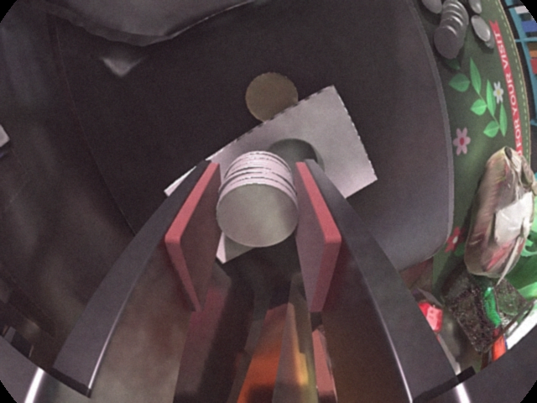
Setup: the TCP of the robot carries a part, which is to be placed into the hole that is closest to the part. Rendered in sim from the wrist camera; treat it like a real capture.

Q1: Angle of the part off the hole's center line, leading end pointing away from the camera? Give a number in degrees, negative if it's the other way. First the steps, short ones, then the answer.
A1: If it were straight, the part would be seen about 17° from end-on
It's seen about 30° from end-on
Its tail end leans 30 - 17 = 13° away from the camera, so its leading end points towards the camera
Final answer: -13
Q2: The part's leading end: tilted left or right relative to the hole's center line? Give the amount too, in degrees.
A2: right, 3°
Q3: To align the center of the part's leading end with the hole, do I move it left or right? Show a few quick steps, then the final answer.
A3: Leading end at [258, 182], hole at [291, 171]
Gap along the axis ≈ 7.2 mm
Pushed straight in, it lands at [258, 176]
Its miss has a component of 32.9 px left
Scale that way ≈ 2.48 px/mm
Offset = 32.9 / 2.48 = 13.3 mm
Final answer: right
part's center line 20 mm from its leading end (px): [256, 215]
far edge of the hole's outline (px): [296, 203]
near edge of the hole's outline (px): [285, 137]
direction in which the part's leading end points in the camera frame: [-0.01, -0.58, 0.82]
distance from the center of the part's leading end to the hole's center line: 13.3 mm
